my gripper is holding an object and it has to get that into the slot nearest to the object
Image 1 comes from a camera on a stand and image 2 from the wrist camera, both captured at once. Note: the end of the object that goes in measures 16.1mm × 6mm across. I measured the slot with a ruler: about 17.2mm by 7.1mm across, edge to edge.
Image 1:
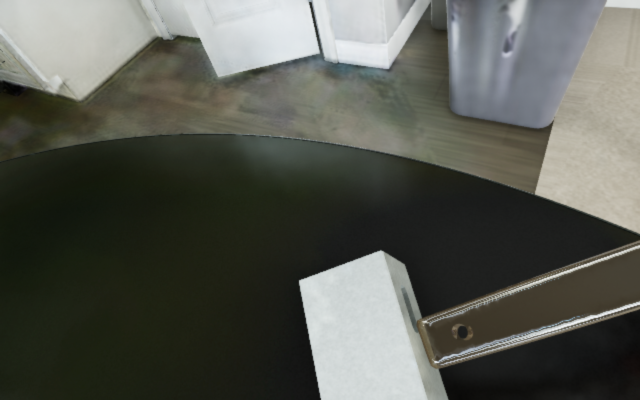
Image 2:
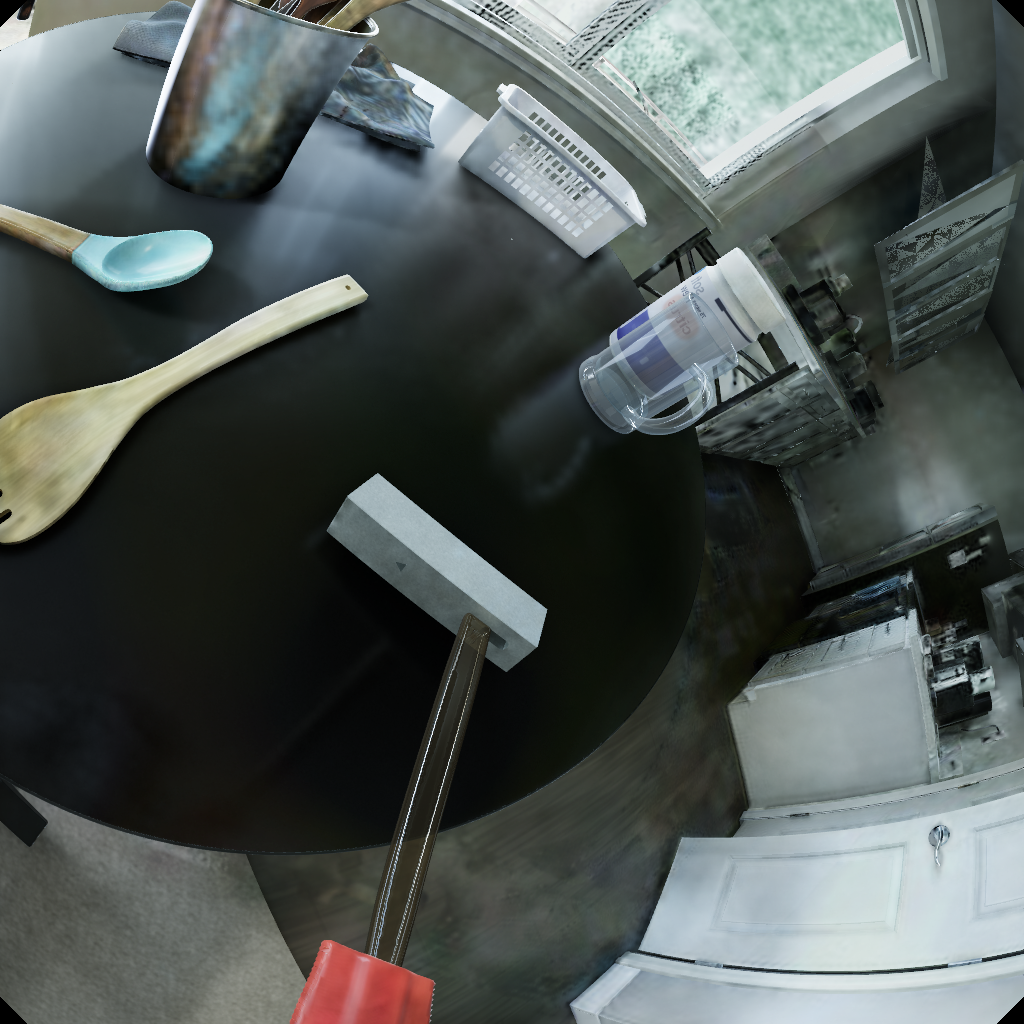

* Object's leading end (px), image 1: x=424, y=344
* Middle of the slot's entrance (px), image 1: x=409, y=308
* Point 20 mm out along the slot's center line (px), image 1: x=465, y=291
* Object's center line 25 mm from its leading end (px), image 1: x=498, y=319
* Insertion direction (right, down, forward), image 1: [-0.86, 0.38, 0.34]
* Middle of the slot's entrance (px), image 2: x=493, y=638
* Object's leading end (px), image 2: x=477, y=622
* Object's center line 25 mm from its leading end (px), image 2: x=469, y=650
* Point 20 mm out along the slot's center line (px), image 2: x=484, y=663
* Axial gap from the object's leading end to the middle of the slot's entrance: 0.002 m
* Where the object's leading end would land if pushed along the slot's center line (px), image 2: x=478, y=620
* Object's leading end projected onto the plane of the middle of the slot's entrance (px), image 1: x=418, y=346
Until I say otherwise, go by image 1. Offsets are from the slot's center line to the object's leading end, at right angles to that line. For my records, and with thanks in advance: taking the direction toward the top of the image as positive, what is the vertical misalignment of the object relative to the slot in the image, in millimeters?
-12 mm
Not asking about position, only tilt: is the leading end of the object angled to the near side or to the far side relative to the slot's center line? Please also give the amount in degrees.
Far side, 7.2 degrees
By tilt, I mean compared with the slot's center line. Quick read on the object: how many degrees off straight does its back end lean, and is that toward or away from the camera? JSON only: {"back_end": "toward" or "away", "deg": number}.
{"back_end": "toward", "deg": 7.2}
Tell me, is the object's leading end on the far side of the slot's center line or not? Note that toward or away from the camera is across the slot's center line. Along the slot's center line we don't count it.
No
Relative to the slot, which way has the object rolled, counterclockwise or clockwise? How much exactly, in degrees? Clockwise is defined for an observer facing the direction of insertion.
Clockwise, 0.8 degrees
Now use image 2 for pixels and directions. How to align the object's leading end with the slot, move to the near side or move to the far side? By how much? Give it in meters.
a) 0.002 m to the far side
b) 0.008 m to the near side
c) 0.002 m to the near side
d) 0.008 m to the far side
d
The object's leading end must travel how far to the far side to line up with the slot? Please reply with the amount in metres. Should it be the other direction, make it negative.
+0.008
